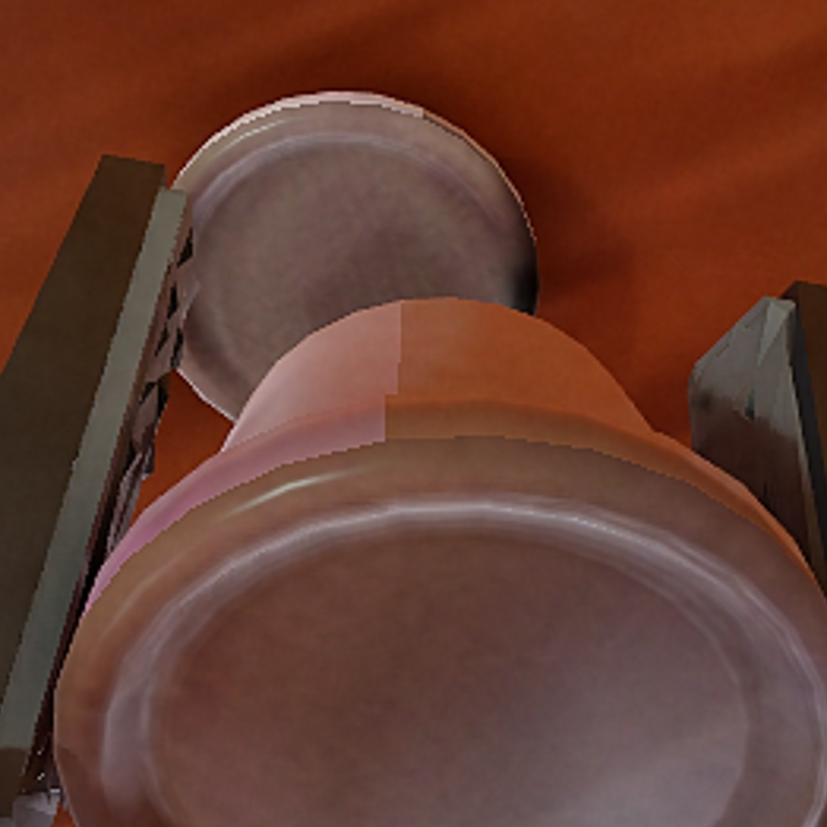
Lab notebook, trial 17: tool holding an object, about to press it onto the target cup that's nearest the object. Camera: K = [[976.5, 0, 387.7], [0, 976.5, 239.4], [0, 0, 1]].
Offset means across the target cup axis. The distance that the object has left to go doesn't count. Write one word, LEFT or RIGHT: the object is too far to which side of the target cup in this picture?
RIGHT

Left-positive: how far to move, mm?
9 mm

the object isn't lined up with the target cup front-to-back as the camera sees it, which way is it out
forward, toward the camera
